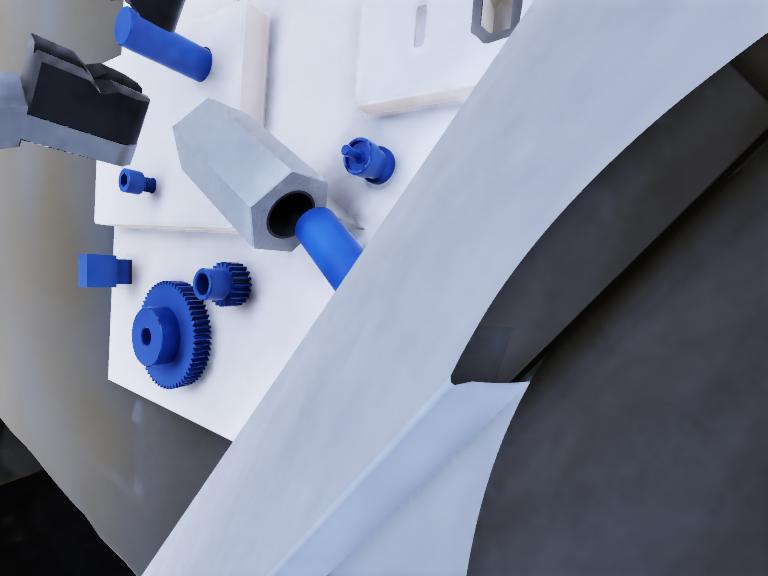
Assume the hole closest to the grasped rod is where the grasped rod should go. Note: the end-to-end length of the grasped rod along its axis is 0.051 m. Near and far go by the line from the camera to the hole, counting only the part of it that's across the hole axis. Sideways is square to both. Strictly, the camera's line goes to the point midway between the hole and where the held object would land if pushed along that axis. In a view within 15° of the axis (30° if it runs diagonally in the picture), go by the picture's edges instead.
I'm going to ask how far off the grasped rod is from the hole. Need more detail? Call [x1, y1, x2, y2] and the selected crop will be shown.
[220, 140, 410, 330]
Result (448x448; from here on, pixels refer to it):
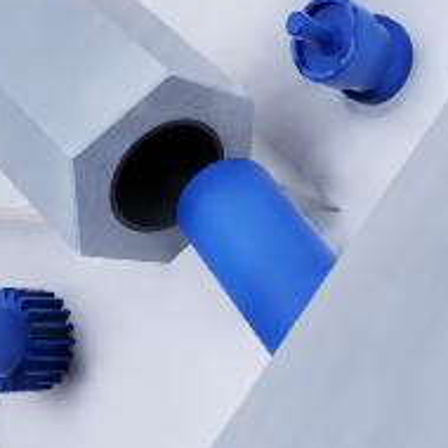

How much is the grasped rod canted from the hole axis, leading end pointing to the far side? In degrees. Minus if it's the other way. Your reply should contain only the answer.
7

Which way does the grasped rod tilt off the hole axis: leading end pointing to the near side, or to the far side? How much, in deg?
7° to the far side

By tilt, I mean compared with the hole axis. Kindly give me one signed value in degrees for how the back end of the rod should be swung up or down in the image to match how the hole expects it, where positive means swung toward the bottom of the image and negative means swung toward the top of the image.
-7°

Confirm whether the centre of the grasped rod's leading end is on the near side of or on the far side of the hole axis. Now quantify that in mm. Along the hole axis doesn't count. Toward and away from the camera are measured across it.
6.4 mm to the far side

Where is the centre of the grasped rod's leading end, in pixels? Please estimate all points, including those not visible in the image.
(223, 199)

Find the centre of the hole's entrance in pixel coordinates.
(169, 177)

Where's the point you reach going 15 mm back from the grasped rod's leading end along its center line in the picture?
(273, 264)

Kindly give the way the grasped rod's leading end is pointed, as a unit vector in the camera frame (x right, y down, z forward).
[-0.54, -0.66, 0.53]

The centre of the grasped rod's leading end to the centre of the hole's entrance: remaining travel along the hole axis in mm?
4.1 mm

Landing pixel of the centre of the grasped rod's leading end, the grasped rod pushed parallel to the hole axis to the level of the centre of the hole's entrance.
(206, 183)

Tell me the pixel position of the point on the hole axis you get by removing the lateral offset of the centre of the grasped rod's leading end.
(186, 194)
